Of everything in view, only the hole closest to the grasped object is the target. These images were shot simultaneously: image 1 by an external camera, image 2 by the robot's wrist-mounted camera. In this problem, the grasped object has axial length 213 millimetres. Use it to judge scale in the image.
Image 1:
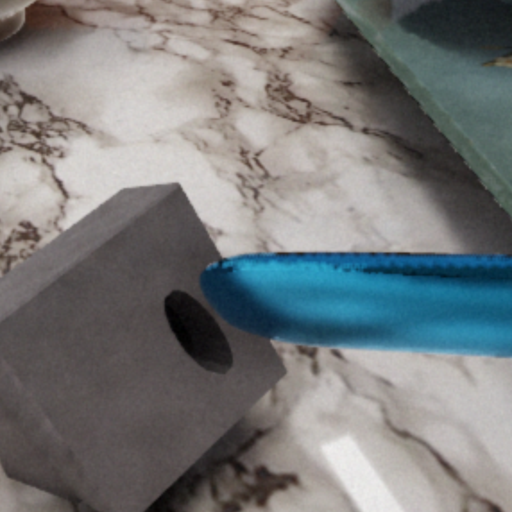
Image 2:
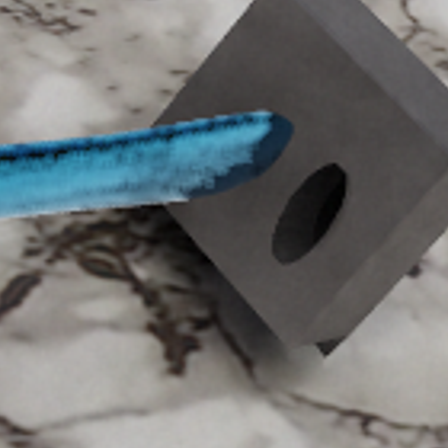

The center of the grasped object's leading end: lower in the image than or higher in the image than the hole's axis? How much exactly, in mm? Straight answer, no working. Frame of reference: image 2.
8 mm higher
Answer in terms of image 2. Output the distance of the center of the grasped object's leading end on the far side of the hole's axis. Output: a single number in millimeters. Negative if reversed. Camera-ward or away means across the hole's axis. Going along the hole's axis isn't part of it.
-6
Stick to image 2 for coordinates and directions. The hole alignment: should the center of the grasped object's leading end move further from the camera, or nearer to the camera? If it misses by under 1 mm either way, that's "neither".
Further
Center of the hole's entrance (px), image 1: (199, 333)
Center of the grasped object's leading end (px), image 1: (210, 297)
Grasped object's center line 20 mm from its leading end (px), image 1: (327, 310)
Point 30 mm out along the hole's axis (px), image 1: (350, 363)
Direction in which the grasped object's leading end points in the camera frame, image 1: [-0.55, -0.06, 0.83]
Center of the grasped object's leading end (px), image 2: (280, 147)
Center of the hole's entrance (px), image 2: (308, 214)
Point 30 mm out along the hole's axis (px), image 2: (179, 232)
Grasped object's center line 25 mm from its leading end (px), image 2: (166, 159)
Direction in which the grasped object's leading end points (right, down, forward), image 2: [0.64, 0.03, 0.76]
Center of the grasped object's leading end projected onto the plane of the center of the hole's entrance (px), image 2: (340, 142)
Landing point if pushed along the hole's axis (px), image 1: (148, 290)
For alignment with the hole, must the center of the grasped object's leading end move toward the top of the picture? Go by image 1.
No
